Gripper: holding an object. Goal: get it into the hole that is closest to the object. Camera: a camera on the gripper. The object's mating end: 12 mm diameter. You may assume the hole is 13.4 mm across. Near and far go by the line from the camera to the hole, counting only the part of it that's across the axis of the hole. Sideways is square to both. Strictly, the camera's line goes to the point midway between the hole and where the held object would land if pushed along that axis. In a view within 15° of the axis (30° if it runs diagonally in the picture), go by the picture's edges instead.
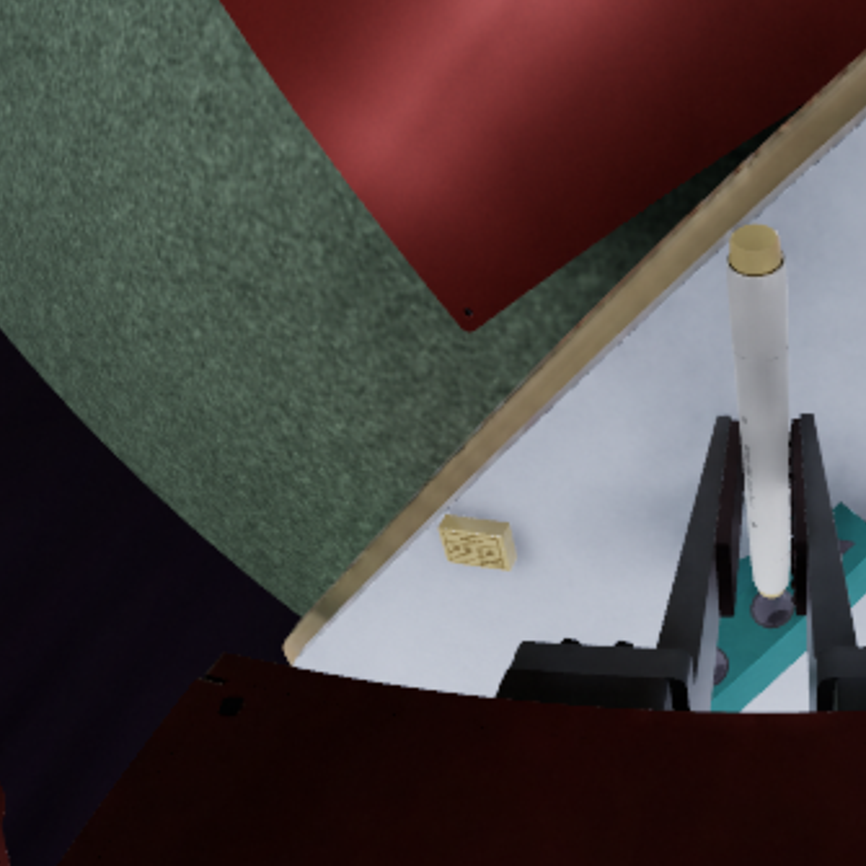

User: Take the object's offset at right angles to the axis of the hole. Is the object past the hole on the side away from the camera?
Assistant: Yes
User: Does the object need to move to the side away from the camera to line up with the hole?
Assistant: No
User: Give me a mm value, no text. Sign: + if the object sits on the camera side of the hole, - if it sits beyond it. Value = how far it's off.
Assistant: -2
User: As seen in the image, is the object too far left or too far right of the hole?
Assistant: Too far right
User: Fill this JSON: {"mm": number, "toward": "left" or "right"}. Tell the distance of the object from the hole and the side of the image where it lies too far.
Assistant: {"mm": 3, "toward": "right"}
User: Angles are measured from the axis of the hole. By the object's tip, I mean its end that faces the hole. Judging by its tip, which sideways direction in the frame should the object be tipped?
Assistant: Right
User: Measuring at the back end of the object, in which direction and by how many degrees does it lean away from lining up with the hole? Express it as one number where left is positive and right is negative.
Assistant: -10°
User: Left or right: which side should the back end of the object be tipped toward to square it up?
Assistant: Left
